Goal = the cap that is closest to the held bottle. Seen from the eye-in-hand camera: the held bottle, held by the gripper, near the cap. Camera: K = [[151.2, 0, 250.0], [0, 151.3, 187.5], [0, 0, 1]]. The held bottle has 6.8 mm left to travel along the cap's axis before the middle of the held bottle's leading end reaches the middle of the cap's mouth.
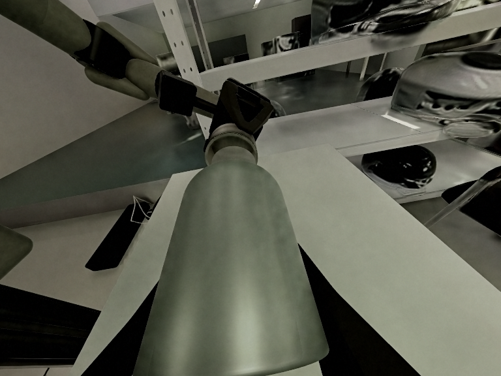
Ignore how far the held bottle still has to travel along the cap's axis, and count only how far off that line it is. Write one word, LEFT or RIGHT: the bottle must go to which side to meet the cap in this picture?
LEFT

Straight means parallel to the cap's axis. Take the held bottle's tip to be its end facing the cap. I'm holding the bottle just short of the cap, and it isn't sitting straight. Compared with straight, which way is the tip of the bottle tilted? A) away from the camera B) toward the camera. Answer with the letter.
B

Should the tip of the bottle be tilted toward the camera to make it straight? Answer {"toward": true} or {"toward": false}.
{"toward": false}

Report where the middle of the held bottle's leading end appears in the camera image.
(234, 165)

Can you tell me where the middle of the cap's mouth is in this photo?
(231, 159)

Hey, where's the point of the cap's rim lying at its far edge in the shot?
(230, 178)

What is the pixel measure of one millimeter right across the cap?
1.0

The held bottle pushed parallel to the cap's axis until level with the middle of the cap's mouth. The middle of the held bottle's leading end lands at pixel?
(234, 161)
